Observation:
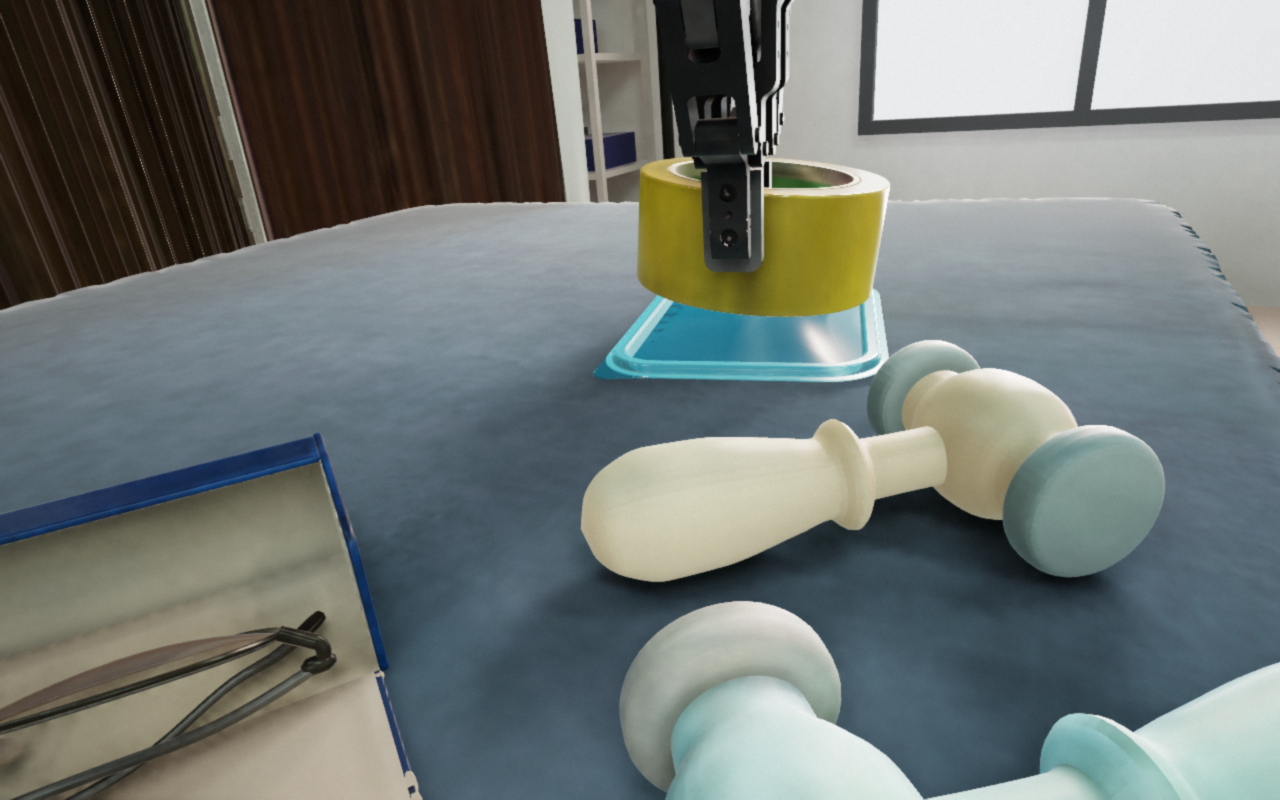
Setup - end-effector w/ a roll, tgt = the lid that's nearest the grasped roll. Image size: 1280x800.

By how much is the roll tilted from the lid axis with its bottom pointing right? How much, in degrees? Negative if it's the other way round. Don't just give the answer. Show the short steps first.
Bottom at x=752, y=279
10 mm back along its center line: x=754, y=258
If it were straight, that would be at x=751, y=258
The difference has a component of 2.5 px right
At about 2.21 px/mm, that's 2.5 / 2.21 = 1.1 mm
Its rear end leans asin(1.1 / 10) = 6° that way, so its bottom points left
Answer: -6
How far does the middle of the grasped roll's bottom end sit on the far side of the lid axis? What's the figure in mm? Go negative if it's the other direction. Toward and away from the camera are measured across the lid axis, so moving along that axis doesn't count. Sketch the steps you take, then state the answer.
Bottom at x=752, y=279, lid at x=754, y=314
Gap along the axis ≈ 17.1 mm
Pushed straight on, it lands at x=752, y=315
Its miss has a component of 0.8 px toward the camera
Scale that way ≈ 0.61 px/mm
Offset = 0.8 / 0.61 = 1.3 mm
Answer: -1.3
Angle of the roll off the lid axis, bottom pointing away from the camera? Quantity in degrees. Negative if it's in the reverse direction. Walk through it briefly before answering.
Bottom at x=752, y=279
10 mm back along its center line: x=754, y=258
If it were straight, that would be at x=751, y=258
The difference has a component of 0.1 px toward the camera
At about 0.48 px/mm, that's 0.1 / 0.48 = 0.2 mm
Its rear end leans asin(0.2 / 10) = 1° that way, so its bottom points away from the camera
Answer: 1
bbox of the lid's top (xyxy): [599, 276, 884, 368]
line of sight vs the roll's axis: 74 degrees
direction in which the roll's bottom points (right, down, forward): [-0.03, 0.90, 0.43]
